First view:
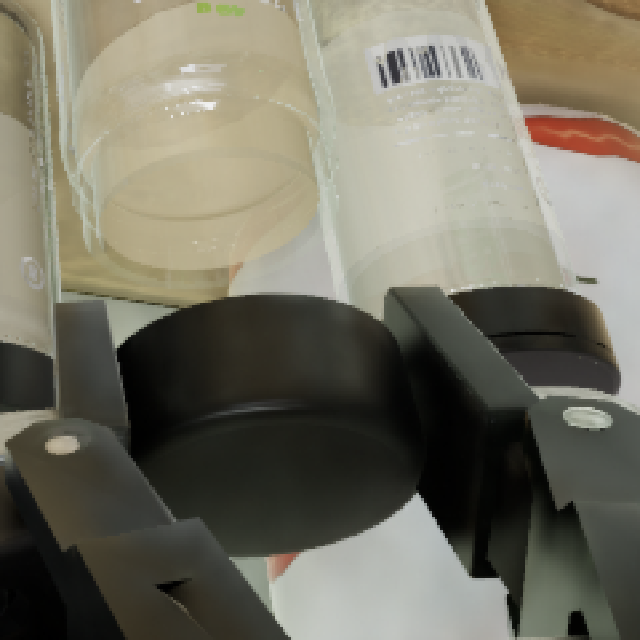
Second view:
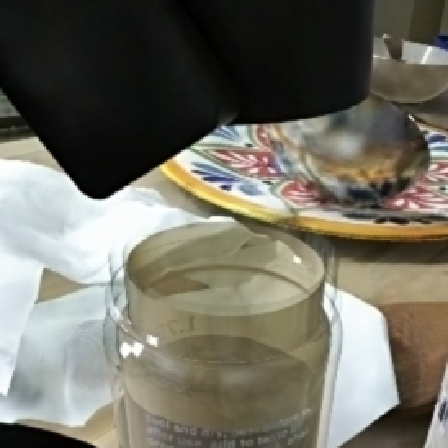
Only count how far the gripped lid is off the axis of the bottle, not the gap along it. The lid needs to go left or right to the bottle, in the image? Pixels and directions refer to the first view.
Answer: Left
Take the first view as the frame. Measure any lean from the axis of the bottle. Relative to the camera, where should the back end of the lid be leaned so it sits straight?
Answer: Away from the camera
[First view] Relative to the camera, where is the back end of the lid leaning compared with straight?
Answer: Toward the camera
